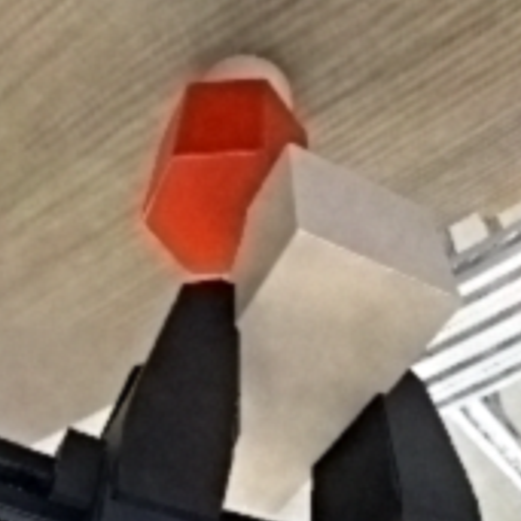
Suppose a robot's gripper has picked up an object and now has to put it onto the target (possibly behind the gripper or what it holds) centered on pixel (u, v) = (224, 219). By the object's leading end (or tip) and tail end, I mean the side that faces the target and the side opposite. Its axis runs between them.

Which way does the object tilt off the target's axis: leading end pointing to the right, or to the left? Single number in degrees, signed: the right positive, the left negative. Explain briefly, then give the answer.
Leading end at [277, 298]
20 mm back along its center line: [281, 369]
If it were straight, that would be at [278, 375]
The difference has a component of 2.2 px to the right
At about 5.64 px/mm, that's 2.2 / 5.64 = 0.4 mm
Its tail end leans asin(0.4 / 20) = 1° that way, so its leading end points to the left
Final answer: -1
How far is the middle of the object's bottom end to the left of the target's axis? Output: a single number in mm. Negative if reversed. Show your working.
Leading end at [277, 298], target at [224, 219]
Gap along the axis ≈ 39.9 mm
Pushed straight on, it lands at [276, 185]
Its miss has a component of 50.3 px to the right
Scale that way ≈ 4.04 px/mm
Offset = 50.3 / 4.04 = 12.5 mm
Final answer: -12.5
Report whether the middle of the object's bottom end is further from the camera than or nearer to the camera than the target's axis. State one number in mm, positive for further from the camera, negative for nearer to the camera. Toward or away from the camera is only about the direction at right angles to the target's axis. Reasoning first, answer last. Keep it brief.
Leading end at [277, 298], target at [224, 219]
Gap along the axis ≈ 39.9 mm
Pushed straight on, it lands at [276, 185]
Its miss has a component of 36.7 px nearer to the camera
Scale that way ≈ 3.28 px/mm
Offset = 36.7 / 3.28 = 11.2 mm
Final answer: -11.2
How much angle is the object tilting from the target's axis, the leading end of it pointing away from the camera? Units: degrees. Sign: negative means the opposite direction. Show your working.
Leading end at [277, 298]
20 mm back along its center line: [281, 369]
If it were straight, that would be at [278, 375]
The difference has a component of 6.2 px nearer to the camera
At about 3.65 px/mm, that's 6.2 / 3.65 = 1.7 mm
Its tail end leans asin(1.7 / 20) = 5° that way, so its leading end points further from the camera
Final answer: +5
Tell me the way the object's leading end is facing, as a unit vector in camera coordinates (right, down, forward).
[-0.05, -0.54, 0.84]
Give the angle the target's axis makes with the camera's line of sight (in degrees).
37°
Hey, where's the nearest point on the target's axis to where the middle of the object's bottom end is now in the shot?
[215, 335]
